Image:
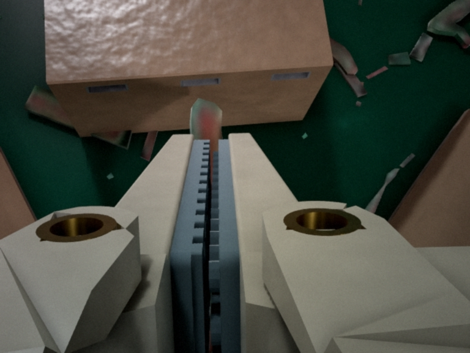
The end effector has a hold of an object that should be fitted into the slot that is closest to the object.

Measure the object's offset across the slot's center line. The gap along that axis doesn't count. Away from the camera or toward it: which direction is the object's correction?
Away from the camera.
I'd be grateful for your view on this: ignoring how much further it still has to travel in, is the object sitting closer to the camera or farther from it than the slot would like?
closer
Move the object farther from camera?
Yes
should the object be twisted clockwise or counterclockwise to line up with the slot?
counterclockwise
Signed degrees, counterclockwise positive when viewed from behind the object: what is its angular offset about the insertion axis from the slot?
-8.8
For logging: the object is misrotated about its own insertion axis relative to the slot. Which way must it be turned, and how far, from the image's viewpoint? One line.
counterclockwise 8.8 degrees
